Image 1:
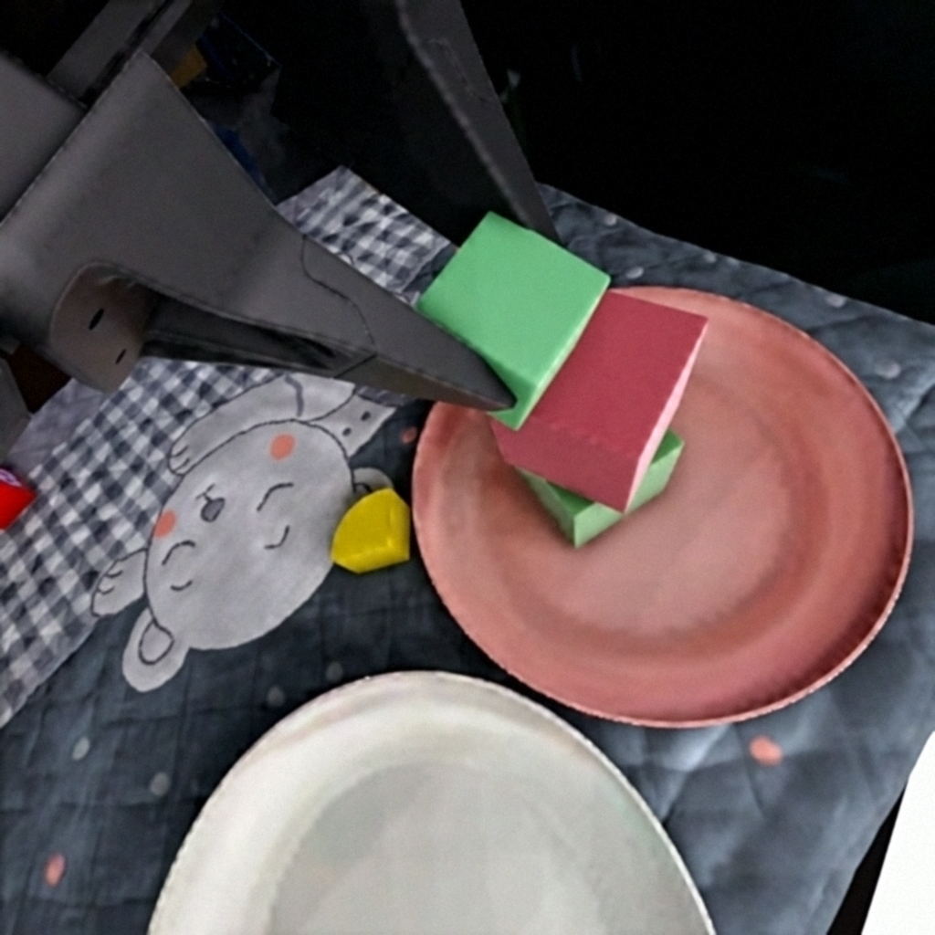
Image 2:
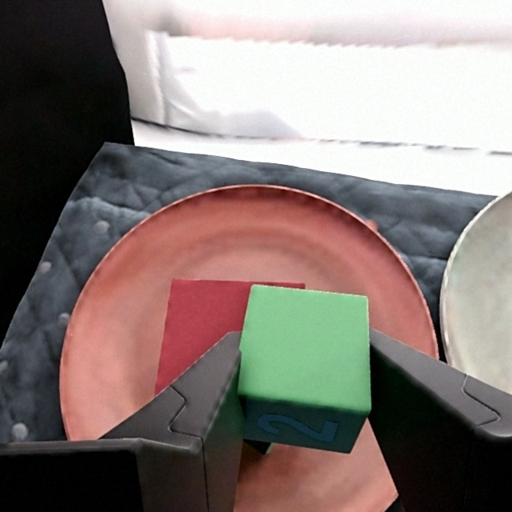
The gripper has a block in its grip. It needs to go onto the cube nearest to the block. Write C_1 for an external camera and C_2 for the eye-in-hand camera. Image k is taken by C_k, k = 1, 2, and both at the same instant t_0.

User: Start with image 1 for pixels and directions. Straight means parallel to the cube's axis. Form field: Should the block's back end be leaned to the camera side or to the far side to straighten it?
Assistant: The back end should be leaned 11.3° to the far side.
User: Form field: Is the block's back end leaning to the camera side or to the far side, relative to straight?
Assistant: The back end leans 11.3° to the camera side.
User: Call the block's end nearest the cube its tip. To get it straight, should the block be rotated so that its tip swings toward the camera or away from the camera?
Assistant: Toward the camera
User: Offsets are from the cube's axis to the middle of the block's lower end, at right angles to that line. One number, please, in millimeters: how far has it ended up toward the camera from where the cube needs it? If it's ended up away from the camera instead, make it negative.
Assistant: +11.7 mm
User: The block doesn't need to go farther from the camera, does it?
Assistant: Yes, it does.
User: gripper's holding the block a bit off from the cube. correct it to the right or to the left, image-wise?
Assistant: to the right
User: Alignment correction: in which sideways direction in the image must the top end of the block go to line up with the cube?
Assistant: Left
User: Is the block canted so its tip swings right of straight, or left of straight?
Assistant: Left
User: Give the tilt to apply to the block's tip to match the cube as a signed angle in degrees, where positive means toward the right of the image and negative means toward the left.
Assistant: +14.2°
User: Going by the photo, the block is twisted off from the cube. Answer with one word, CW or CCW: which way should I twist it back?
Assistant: CCW
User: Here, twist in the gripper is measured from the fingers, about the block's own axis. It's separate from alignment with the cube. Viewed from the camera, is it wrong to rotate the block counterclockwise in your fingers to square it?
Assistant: No
